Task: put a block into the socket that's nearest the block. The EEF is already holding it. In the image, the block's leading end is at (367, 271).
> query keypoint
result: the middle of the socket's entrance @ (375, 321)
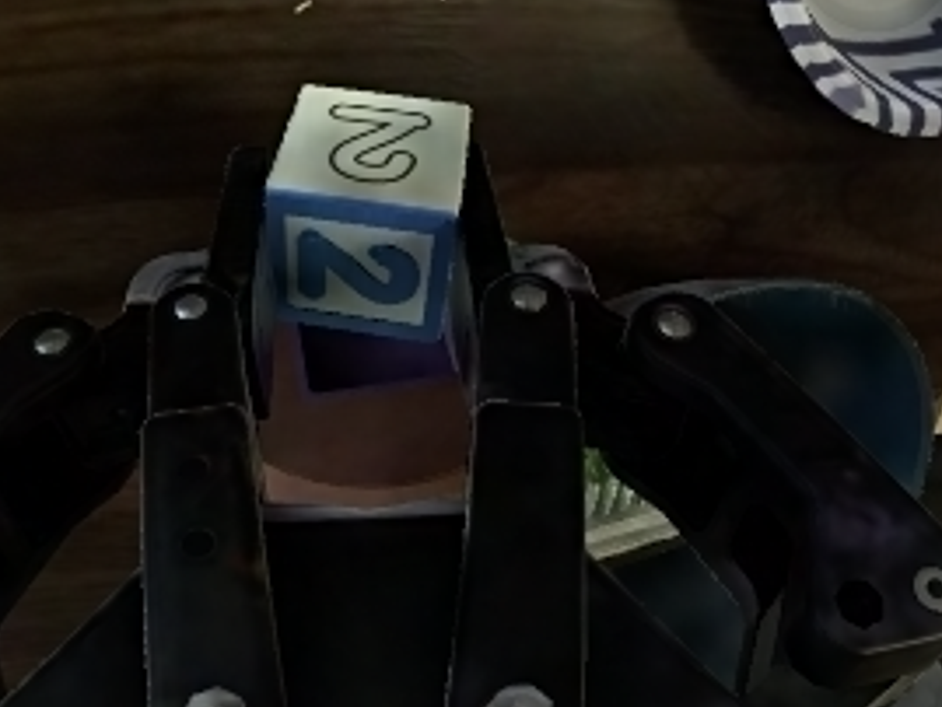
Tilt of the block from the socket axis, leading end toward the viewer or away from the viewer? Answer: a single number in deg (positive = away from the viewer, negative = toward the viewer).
1
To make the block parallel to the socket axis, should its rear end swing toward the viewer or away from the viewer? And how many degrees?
Away, 1 degree
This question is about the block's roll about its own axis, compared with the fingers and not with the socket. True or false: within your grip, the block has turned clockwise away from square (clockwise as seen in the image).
True
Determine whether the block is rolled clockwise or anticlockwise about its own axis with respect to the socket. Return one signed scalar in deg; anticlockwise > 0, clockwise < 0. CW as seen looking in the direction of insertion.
-19
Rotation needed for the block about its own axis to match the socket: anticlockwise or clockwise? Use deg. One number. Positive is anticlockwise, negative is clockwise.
19
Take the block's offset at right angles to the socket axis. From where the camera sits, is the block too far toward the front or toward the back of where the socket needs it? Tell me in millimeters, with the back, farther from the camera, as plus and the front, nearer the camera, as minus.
-5.6 mm
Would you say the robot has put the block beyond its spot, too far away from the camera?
No
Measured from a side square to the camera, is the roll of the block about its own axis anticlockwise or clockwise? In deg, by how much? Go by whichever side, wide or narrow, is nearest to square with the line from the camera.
Clockwise, 6 degrees
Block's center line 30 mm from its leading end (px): (374, 142)
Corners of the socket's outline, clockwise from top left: (290, 278), (432, 257), (470, 369), (310, 395)
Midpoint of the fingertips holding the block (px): (357, 192)
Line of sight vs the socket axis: 43 degrees
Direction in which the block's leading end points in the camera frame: [-0.01, 0.71, 0.70]
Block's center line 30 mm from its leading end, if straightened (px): (361, 140)
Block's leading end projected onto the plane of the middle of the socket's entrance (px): (370, 342)
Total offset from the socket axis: 5.7 mm
